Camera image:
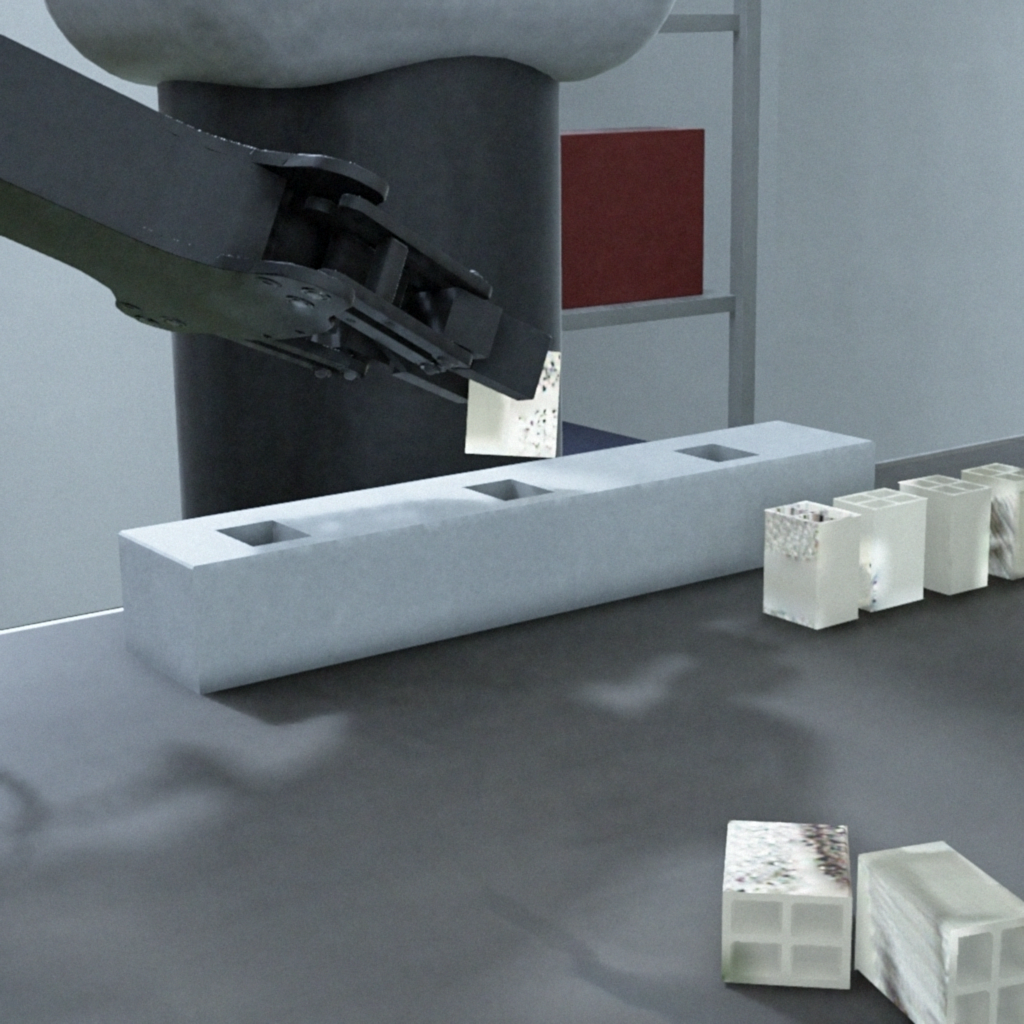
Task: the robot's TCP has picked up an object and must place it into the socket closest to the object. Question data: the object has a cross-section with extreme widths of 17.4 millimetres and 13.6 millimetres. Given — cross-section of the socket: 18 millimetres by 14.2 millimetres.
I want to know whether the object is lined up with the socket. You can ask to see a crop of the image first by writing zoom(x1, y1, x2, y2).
zoom(390, 390, 560, 560)
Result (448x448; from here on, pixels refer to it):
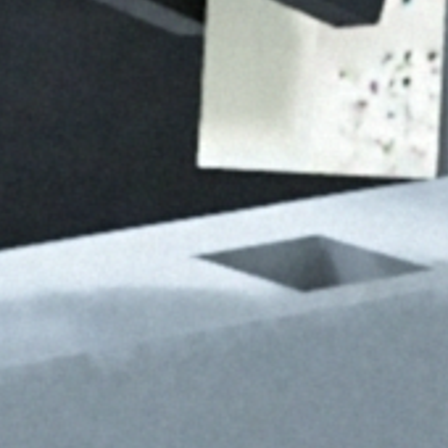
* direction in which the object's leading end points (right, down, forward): [-0.06, 1.00, 0.03]
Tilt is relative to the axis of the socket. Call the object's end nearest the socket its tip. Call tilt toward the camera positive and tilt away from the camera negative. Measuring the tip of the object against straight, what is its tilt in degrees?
+12°
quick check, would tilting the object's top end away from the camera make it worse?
yes
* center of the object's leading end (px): (316, 171)
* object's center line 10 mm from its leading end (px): (322, 57)
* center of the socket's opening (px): (311, 262)
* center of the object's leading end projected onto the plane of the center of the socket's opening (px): (317, 266)
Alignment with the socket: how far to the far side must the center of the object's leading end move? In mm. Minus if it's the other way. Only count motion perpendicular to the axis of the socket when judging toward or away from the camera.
1.6
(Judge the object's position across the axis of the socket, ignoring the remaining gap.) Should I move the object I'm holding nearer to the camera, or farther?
I should move it farther.
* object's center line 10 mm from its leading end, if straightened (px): (314, 59)
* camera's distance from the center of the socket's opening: 42.9 cm
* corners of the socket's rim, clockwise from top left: (187, 256), (317, 233), (437, 269), (304, 293)
